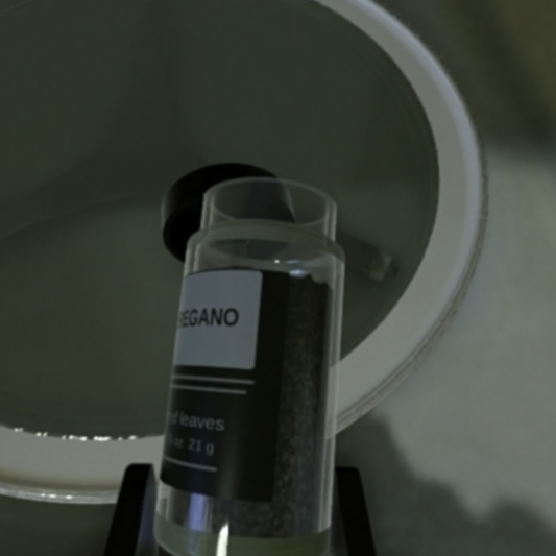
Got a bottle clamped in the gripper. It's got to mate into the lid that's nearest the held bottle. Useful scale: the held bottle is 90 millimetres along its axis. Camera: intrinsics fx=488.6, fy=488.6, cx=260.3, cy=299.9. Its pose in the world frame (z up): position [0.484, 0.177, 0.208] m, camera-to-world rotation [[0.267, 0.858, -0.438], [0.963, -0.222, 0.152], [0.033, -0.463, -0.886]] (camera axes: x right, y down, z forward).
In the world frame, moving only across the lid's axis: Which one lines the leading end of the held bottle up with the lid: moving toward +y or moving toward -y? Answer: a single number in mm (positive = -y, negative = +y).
+11.1
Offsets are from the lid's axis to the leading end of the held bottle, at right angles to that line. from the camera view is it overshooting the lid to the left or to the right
to the right
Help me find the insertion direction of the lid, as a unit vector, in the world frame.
[-0.99, 0.14, -0.02]
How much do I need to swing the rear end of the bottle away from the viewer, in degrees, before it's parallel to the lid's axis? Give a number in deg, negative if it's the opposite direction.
-17
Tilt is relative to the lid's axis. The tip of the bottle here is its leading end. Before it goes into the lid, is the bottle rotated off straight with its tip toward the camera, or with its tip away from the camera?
It's rotated with its tip toward the camera.
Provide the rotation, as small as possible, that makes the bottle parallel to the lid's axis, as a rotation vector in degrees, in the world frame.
[-3, -18, 12]
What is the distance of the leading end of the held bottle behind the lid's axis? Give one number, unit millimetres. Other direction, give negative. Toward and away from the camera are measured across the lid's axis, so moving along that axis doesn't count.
-23.6
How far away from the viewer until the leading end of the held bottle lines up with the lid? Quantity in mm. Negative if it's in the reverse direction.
+23.6
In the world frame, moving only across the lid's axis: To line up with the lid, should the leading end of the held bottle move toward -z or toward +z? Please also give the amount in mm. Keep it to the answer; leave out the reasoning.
-z, 24.8 mm
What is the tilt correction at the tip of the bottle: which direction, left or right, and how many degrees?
Left, 13°
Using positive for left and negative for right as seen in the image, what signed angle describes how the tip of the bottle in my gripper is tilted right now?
-13°
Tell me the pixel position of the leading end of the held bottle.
(270, 206)
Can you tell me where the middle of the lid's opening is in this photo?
(230, 235)
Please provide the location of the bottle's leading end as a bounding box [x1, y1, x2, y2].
[204, 177, 336, 228]
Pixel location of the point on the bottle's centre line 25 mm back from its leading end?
(262, 291)
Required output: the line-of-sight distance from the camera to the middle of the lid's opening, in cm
16.6 cm
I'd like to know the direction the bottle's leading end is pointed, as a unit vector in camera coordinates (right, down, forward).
[0.08, -0.98, 0.19]
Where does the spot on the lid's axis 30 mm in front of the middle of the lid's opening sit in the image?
(239, 314)
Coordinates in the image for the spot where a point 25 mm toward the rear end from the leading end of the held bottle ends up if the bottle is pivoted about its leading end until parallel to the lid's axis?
(283, 280)
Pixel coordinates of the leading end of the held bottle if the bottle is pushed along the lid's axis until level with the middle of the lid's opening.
(265, 181)
